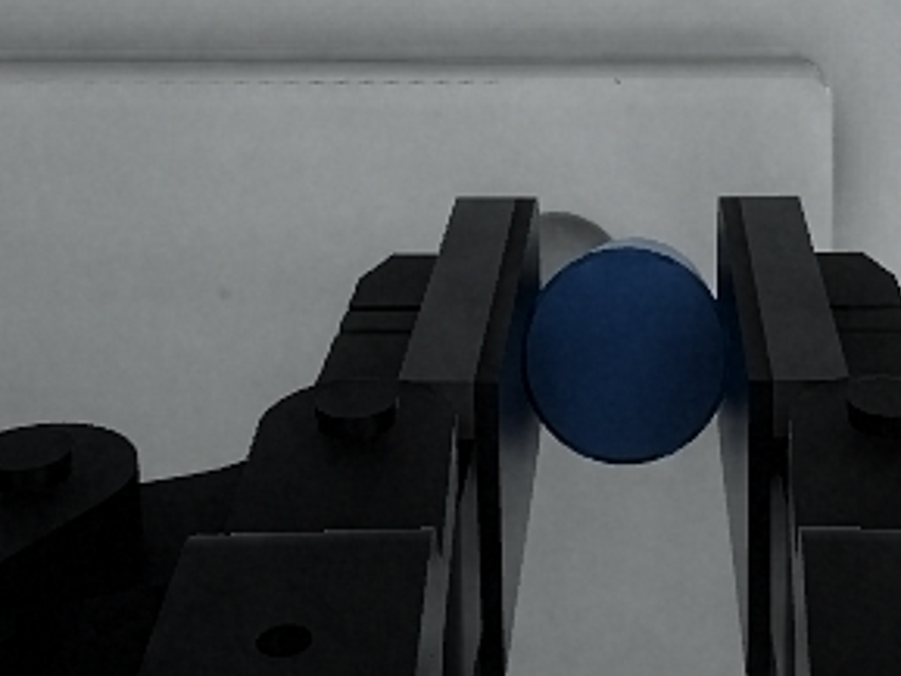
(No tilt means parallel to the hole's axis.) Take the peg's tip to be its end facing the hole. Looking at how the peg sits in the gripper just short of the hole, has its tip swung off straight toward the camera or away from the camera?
Its tip has swung 13° away from the camera.
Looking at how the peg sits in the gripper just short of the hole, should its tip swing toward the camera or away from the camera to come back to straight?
Its tip should swing 13° toward the camera.
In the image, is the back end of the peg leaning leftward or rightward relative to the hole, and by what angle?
Leftward, 2°
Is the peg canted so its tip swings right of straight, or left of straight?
Right
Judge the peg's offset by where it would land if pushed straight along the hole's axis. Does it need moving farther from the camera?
Yes.
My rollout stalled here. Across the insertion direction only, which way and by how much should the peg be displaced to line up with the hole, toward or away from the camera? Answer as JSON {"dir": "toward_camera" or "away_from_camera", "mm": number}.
{"dir": "away_from_camera", "mm": 4}
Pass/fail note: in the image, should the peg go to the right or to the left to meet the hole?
To the left
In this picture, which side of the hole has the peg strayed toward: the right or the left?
It has strayed toward the right.
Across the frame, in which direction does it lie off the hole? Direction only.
right
